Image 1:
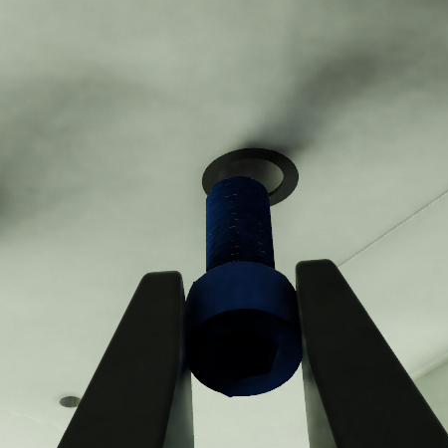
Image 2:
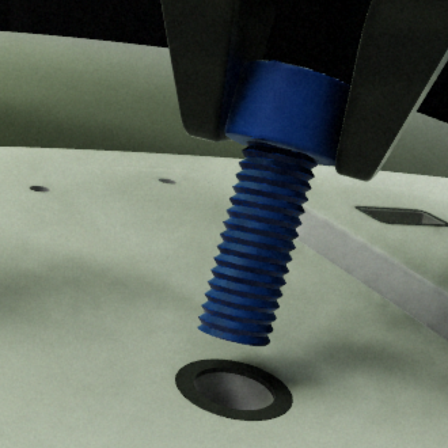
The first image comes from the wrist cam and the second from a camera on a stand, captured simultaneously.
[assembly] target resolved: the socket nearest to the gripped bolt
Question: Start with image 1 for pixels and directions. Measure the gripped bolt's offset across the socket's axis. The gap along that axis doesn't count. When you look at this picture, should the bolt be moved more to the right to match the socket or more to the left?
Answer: right
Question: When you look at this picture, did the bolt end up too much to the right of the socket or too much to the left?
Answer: left
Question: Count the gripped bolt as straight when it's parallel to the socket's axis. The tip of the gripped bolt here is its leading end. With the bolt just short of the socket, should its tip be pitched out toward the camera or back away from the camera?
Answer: Out toward the camera
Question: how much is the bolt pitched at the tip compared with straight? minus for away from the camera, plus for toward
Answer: -16°
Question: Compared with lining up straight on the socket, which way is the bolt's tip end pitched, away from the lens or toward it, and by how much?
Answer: Away from the lens, 16°
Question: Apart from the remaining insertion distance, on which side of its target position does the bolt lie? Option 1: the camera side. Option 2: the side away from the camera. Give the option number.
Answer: 1
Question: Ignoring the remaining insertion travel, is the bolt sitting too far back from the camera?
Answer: No.
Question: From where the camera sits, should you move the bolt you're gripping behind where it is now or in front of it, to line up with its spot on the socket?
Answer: Behind
